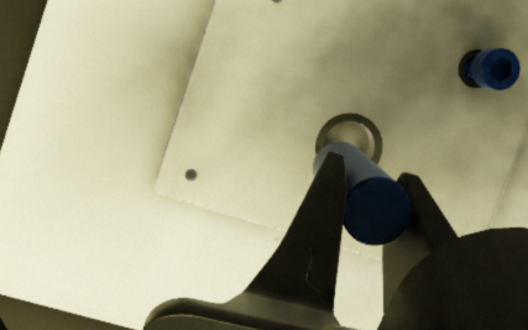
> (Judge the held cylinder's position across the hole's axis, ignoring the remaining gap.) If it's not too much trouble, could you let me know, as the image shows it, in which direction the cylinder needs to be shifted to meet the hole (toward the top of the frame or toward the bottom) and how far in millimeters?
Toward the top of the frame, 3.7 mm
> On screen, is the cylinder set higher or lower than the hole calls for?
lower
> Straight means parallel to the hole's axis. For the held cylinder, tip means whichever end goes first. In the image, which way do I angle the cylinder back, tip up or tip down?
Tip down
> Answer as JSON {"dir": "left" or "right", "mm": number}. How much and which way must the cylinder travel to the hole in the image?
{"dir": "right", "mm": 6.6}
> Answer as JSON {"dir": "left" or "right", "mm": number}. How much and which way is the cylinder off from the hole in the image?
{"dir": "left", "mm": 6.6}
